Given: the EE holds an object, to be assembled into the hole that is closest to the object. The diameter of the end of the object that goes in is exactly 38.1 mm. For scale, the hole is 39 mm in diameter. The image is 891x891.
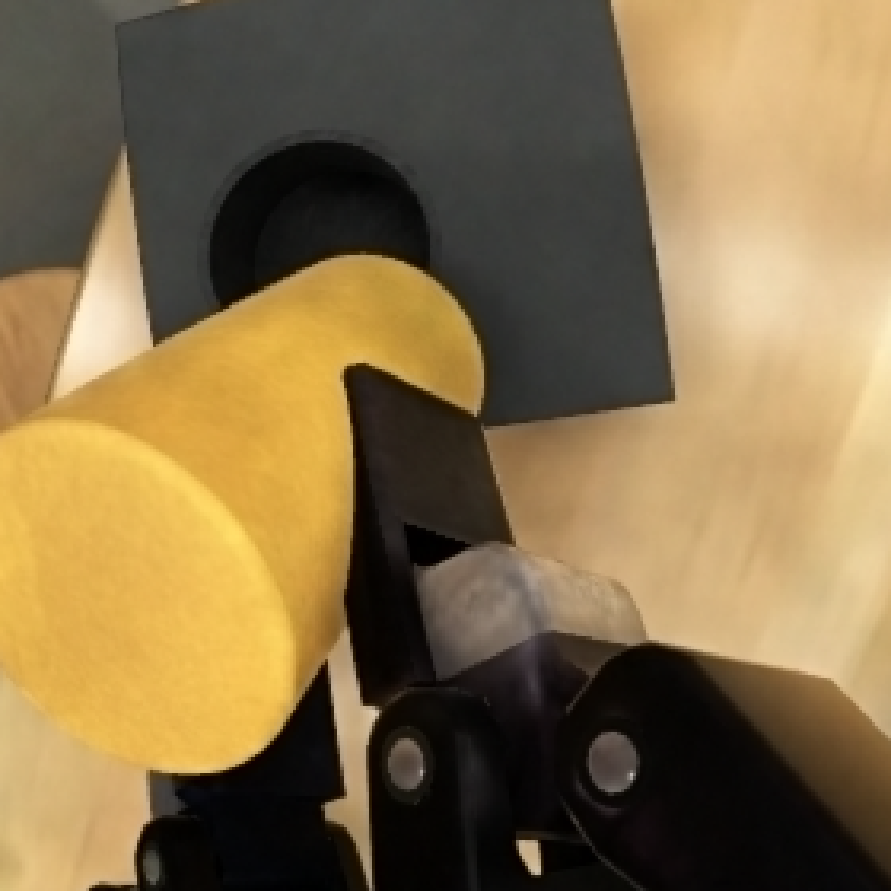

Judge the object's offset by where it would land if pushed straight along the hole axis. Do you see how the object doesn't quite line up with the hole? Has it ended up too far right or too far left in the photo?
It's ended up too far right.
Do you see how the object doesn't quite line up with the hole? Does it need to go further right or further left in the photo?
It needs to go further left.
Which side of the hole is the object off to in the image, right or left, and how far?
Right, 10.4 mm
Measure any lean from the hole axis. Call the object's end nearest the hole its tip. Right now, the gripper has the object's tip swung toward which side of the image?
Right
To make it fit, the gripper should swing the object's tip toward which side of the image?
Left
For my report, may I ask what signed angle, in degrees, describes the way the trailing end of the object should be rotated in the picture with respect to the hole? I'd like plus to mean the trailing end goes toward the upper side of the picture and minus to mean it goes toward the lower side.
+14.6°
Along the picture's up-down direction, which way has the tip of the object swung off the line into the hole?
Upward
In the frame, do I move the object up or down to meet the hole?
up
